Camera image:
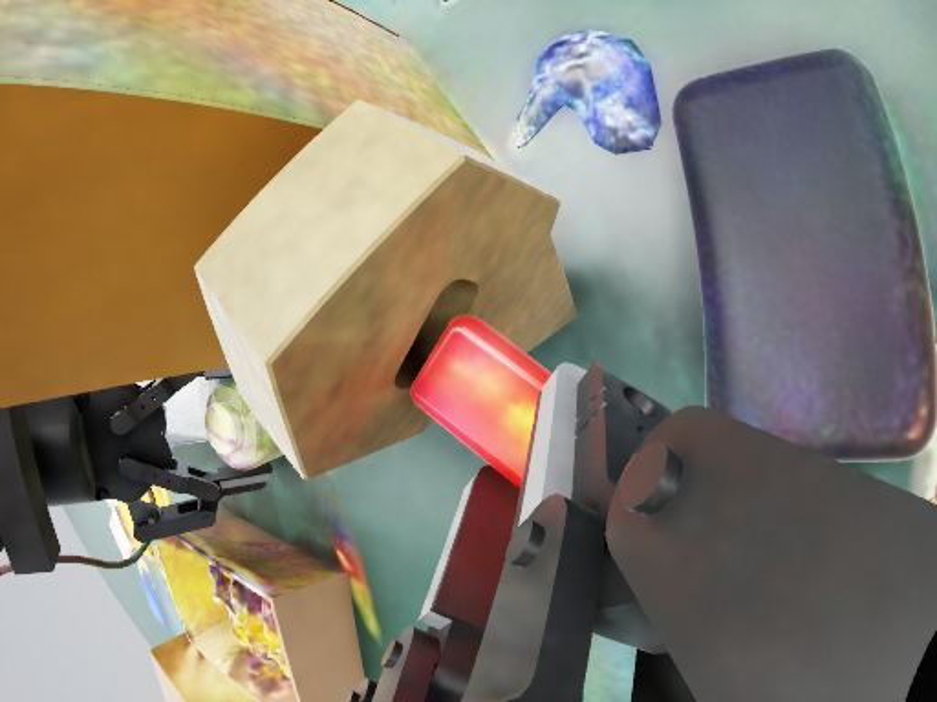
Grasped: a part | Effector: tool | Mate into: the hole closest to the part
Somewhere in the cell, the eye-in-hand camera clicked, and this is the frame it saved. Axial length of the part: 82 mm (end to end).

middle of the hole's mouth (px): (435, 337)
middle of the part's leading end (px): (433, 352)
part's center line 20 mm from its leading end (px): (507, 411)
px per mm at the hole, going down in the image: 4.6
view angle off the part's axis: 74°
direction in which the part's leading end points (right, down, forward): [-0.77, -0.60, 0.23]
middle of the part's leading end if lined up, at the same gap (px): (443, 343)
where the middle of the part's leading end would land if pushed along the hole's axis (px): (426, 346)
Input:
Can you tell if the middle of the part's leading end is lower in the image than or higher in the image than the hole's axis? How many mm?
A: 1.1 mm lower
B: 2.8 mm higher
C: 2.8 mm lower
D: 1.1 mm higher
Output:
C
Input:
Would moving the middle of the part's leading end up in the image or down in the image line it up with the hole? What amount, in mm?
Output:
up, 2.8 mm
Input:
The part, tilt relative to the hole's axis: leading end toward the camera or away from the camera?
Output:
toward
